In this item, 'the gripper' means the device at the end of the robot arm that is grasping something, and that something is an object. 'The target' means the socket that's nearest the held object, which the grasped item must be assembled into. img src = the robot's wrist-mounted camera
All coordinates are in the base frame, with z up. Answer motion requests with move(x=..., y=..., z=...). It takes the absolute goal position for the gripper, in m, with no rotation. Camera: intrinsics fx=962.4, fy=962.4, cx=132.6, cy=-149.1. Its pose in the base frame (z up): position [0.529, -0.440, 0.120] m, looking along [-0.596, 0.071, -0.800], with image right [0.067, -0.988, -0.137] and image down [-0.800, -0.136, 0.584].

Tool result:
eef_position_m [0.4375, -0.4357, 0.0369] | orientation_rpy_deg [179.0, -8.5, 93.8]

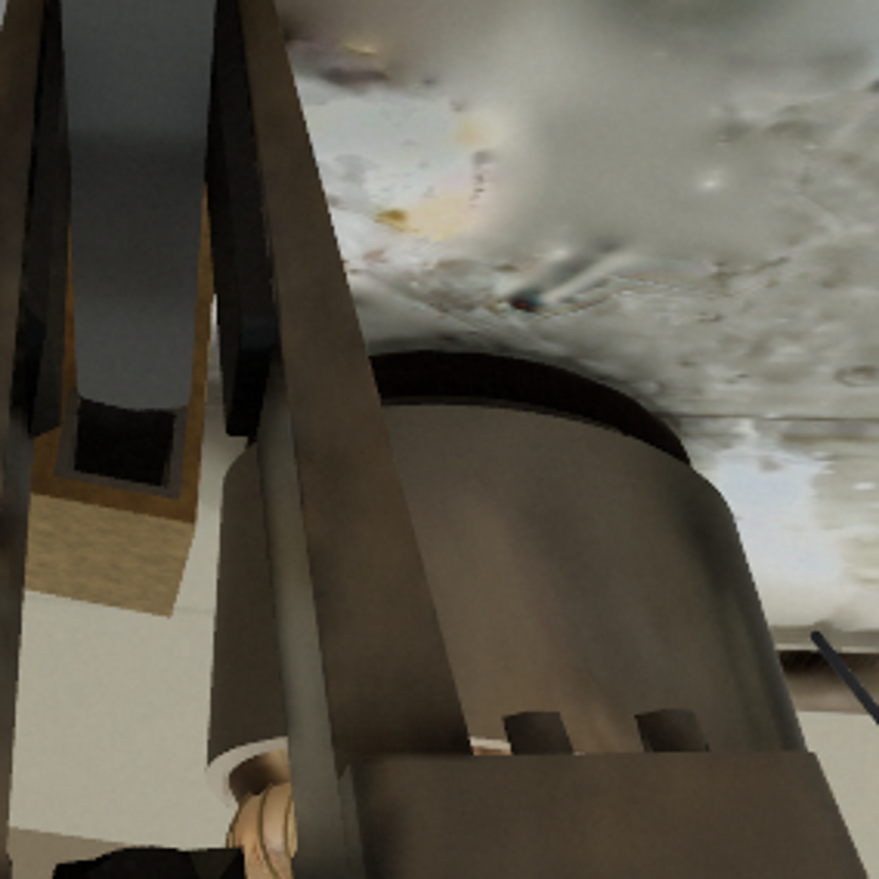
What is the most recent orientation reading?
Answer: [179.0, -8.5, 93.8]
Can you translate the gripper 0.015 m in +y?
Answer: move(x=0.4375, y=-0.4207, z=0.0369)
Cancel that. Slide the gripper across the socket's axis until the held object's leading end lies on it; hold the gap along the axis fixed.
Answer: move(x=0.4375, y=-0.4350, z=0.0340)
